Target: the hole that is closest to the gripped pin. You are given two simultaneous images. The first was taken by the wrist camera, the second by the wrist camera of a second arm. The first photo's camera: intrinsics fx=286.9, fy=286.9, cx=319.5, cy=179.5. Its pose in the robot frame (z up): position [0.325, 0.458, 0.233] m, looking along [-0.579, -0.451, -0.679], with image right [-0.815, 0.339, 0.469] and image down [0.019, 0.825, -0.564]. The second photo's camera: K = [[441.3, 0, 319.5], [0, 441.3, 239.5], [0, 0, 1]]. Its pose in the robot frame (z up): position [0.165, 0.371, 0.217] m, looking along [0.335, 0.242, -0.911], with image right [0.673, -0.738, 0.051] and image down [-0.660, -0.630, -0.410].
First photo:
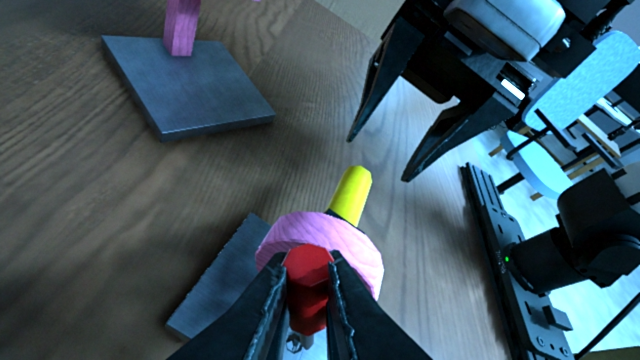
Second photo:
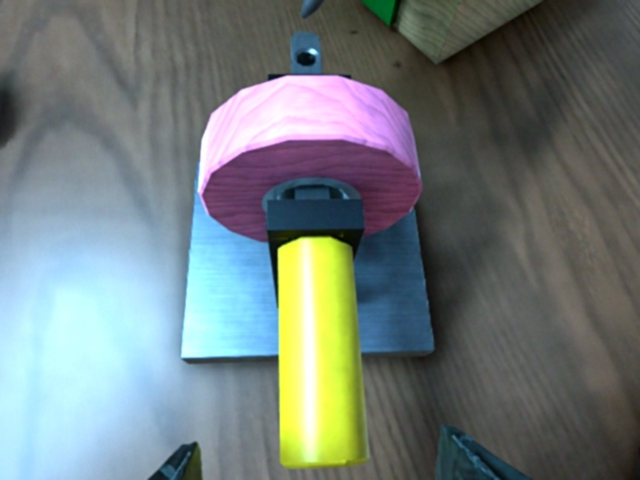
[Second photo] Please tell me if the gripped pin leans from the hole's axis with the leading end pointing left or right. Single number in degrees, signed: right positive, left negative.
-28
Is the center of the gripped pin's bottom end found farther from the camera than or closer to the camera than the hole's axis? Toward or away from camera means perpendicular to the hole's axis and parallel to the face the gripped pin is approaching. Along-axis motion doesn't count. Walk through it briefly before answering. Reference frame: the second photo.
The second photo: leading end at x=303, y=16, hole at x=306, y=57
The first photo: leading end at x=306, y=347, hole at x=294, y=341
Let g be the gap along the axis, d the offset away from the second photo's camera, and s the offset to the right in the second photo
s ≈ -1.5 mm
In the second photo it looks 12.8 mm out along the axis: 0.73 g + 0.69 d = 12.8
In the first photo it looks 4.1 mm out along the axis: 0.43 g - 0.69 d - 0.58 s = 4.1
Solving: g = 13.8 mm, d = 3.9 mm
=> Farther
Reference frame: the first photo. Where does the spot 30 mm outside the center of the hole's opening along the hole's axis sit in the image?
x=326, y=327
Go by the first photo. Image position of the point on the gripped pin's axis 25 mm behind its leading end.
x=307, y=316
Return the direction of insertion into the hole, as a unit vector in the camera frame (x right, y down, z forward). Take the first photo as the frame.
[-0.47, 0.56, 0.68]
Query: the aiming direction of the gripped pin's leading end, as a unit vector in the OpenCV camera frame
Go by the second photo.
[-0.52, 0.33, 0.79]
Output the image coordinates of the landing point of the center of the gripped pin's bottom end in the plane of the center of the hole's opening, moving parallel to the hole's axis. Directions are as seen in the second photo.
x=302, y=48
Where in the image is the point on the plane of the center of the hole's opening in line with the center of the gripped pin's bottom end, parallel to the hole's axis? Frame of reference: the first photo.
x=293, y=352
